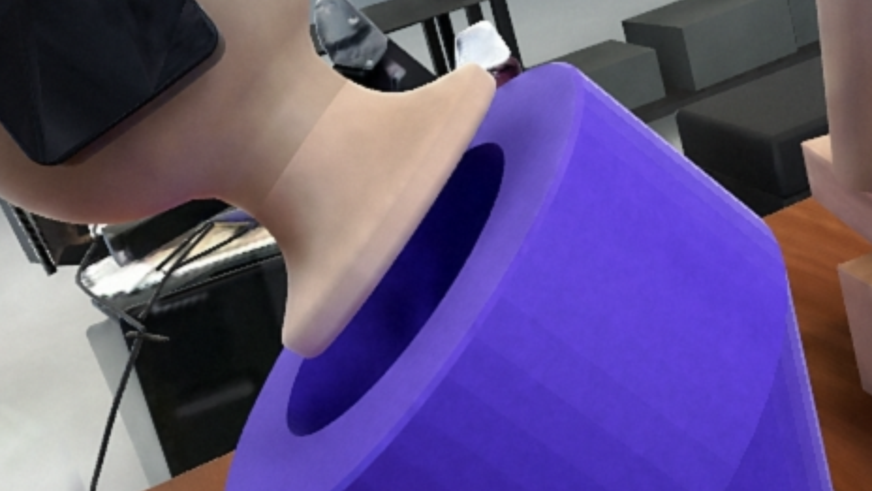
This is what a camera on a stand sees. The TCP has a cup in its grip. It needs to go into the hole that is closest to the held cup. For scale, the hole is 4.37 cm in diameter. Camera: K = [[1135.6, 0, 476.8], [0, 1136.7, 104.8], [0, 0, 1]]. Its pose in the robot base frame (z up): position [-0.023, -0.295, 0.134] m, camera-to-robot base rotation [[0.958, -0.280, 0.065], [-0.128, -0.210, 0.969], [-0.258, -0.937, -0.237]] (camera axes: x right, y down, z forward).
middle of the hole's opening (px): (393, 281)
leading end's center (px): (406, 218)
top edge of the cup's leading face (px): (498, 80)
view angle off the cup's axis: 86 degrees
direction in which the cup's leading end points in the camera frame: [0.82, 0.56, 0.07]
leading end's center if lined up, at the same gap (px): (366, 262)
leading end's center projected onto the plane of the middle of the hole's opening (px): (433, 238)
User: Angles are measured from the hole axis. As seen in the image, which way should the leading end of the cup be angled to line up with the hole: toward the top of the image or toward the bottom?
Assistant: bottom
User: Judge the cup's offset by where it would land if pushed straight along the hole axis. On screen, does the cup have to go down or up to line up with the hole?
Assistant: Down
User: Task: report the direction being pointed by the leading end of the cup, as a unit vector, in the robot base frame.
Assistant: [0.64, -0.15, -0.76]
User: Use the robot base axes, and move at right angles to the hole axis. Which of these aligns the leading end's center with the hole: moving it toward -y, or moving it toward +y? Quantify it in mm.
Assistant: 1.9 mm +y
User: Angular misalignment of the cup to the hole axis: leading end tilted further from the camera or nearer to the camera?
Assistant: nearer
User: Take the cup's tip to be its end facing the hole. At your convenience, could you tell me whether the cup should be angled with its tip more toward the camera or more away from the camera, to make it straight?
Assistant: Away
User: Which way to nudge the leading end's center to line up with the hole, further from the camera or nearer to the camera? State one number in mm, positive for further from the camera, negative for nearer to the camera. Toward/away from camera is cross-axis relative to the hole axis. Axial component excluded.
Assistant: 3.6
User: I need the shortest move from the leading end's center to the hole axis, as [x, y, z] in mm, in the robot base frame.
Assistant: [-6.4, 1.9, -4.6]
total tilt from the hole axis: 9 degrees
